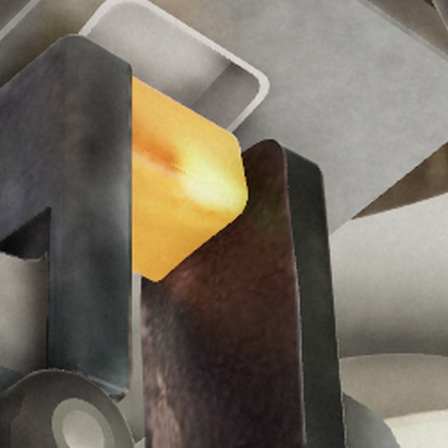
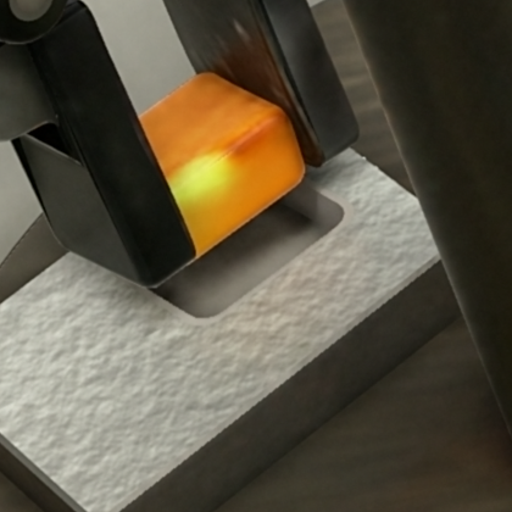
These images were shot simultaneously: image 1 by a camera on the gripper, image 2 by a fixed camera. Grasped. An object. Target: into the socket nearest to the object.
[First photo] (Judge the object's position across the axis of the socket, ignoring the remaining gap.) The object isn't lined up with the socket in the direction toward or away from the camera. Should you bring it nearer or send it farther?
Nearer
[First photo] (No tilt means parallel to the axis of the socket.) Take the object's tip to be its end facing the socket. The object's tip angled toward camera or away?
toward
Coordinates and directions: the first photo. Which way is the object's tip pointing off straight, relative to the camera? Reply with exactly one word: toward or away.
toward
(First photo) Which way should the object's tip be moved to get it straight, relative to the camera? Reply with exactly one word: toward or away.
away
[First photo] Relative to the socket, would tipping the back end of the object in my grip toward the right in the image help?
Yes
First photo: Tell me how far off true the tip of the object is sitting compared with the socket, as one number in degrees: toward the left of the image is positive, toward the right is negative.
-3°
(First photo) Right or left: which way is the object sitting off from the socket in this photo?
left
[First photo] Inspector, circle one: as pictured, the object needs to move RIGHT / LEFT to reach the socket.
Right
